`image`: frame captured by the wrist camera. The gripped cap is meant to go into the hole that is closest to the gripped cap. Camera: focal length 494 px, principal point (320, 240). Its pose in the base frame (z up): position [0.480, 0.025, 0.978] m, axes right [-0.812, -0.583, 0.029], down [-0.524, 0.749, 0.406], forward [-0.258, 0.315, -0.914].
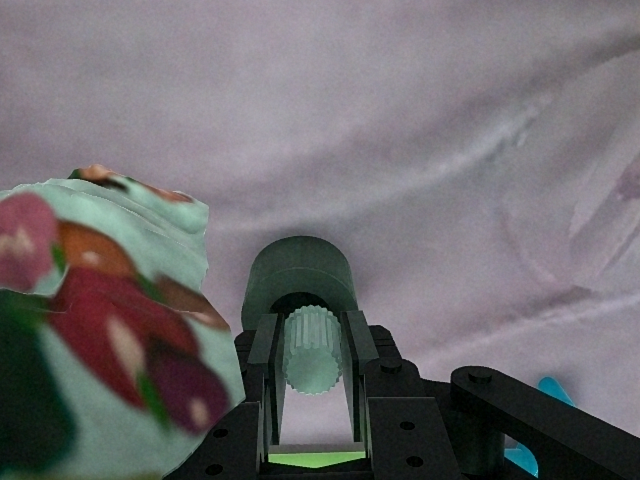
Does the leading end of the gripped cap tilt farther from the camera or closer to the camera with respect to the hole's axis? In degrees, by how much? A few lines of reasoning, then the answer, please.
Leading end at (311, 331)
20 mm back along its center line: (312, 364)
If it were straight, that would be at (312, 373)
The difference has a component of 8.0 px closer to the camera
At about 2.91 px/mm, that's 8.0 / 2.91 = 2.7 mm
Its back end leans asin(2.7 / 20) = 8° that way, so its leading end points farther from the camera
Answer: farther, 8°
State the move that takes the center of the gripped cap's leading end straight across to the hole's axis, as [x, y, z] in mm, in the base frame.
[3.1, 2.0, 0.0]
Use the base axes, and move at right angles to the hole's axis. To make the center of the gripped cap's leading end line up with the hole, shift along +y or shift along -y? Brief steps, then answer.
Move right ≈ -3.7 mm, along [-0.82, -0.58, 0.00]
Move farther from the camera ≈ -0.1 mm, along [-0.58, 0.82, 0.00]
y: -3.7 × -0.58 + -0.1 × 0.82 = 2.1 mm
Answer: +y
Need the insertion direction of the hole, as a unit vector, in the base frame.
[0.00, 0.00, -1.00]
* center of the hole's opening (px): (300, 320)
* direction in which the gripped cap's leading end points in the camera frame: [-0.02, -0.28, 0.96]
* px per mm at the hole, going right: 3.1
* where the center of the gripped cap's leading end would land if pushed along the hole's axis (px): (311, 320)
